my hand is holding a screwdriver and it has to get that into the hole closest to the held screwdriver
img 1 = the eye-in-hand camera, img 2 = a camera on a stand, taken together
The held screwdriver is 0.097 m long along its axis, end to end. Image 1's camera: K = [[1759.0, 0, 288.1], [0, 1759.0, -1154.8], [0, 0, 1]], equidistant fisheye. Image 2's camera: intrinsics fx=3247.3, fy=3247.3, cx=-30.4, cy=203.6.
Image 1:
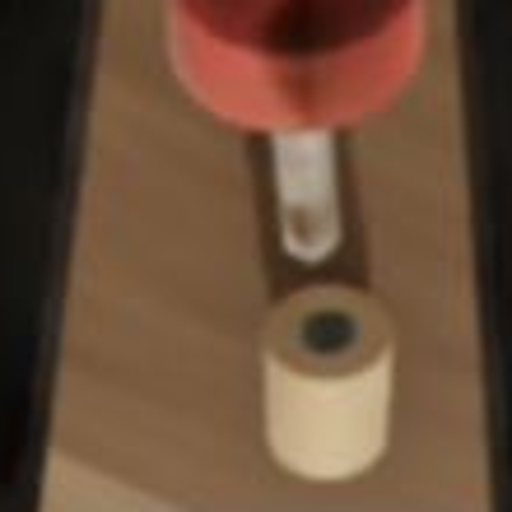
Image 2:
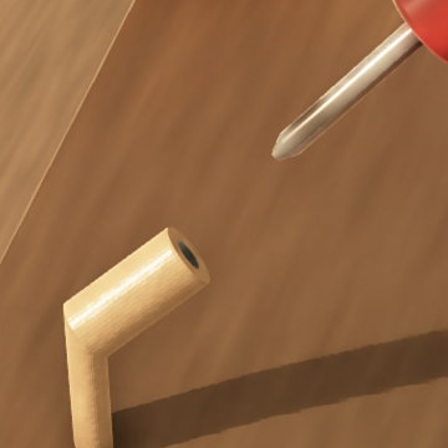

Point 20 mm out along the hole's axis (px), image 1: [329, 230]
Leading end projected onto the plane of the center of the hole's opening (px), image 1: [313, 375]
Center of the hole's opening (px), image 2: [188, 255]
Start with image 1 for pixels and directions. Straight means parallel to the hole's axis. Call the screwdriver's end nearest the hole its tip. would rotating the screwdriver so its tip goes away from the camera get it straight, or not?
no
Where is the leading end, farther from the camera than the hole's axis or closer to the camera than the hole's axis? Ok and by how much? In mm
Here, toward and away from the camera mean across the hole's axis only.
Closer, 5.5 mm
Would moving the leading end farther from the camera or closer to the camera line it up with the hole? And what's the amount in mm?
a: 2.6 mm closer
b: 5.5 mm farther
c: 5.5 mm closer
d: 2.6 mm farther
b
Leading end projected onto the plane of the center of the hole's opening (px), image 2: [169, 234]
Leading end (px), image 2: [274, 156]
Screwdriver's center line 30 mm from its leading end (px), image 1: [308, 76]
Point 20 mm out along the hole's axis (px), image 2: [276, 190]
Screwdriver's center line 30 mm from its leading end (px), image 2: [403, 49]
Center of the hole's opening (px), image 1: [328, 331]
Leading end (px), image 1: [313, 254]
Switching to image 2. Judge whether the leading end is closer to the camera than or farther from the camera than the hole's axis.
Closer
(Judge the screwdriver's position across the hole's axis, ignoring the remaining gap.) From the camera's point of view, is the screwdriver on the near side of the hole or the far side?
The near side.
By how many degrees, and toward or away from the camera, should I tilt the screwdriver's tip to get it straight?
2 degrees, toward the camera.
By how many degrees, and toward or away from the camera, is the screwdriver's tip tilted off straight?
2 degrees, away from the camera.
